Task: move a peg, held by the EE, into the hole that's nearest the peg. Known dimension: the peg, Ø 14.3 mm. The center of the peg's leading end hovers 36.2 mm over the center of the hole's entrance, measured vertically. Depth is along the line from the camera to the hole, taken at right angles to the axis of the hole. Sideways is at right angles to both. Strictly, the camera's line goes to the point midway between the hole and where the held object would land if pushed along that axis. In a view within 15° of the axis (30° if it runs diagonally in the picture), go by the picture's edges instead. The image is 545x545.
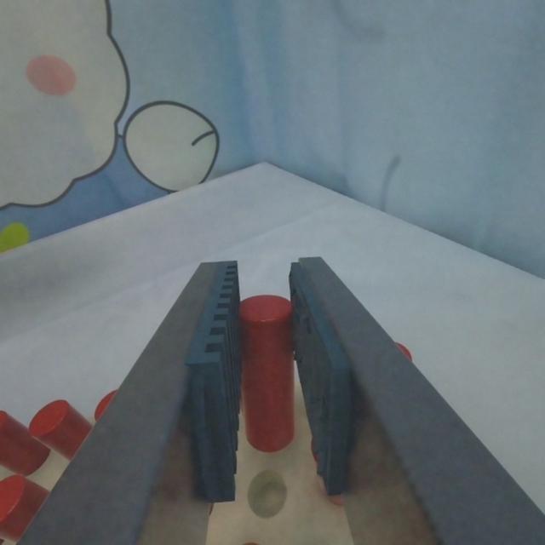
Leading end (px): [270, 431]
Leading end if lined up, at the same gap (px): [241, 447]
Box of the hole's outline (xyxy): [247, 470, 285, 517]
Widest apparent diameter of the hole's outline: 47 px
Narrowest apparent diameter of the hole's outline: 38 px
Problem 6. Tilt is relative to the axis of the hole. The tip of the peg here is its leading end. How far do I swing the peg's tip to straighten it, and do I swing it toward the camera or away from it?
11°, away from the camera
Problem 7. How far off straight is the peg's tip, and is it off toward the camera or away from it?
11°, toward the camera
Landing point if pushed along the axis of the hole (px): [289, 478]
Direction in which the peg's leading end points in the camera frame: [0.03, 0.94, 0.33]
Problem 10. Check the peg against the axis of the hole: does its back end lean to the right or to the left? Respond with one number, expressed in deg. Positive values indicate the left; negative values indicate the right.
-16
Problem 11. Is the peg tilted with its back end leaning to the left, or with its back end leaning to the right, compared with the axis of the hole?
Right
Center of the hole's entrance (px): [266, 492]
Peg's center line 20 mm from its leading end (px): [267, 374]
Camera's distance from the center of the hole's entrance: 13.0 cm
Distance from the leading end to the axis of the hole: 9.2 mm
